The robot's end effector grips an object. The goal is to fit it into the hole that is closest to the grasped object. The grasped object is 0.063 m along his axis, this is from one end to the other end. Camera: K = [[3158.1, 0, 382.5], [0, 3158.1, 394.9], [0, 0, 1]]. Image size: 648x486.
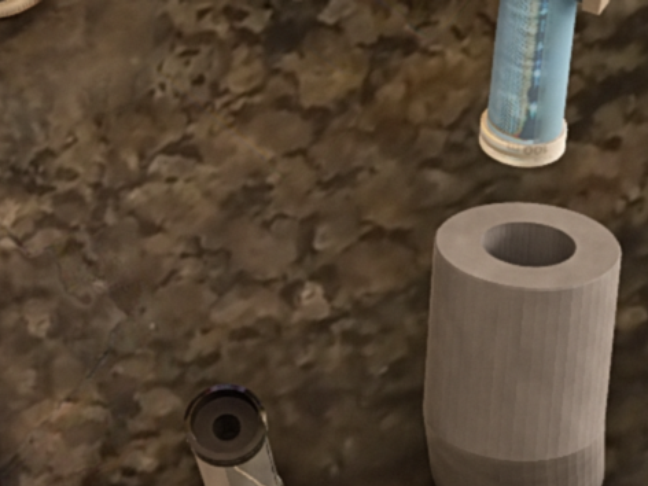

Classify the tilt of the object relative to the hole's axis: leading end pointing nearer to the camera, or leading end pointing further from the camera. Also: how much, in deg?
Further, 7.5 deg
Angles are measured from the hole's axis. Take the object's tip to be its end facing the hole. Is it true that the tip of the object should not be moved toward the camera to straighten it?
No
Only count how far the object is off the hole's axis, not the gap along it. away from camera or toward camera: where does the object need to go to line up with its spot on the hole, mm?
away from camera, 5.6 mm
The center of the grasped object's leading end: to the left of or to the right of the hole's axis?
Left
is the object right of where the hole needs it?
no
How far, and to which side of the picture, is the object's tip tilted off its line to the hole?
1.6° to the left
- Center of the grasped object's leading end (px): [521, 144]
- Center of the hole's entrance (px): [527, 244]
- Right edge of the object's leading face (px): [564, 148]
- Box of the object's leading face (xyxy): [479, 120, 564, 168]
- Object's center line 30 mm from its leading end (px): [533, 34]
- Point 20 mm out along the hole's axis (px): [534, 169]
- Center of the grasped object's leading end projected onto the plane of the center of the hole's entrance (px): [512, 253]
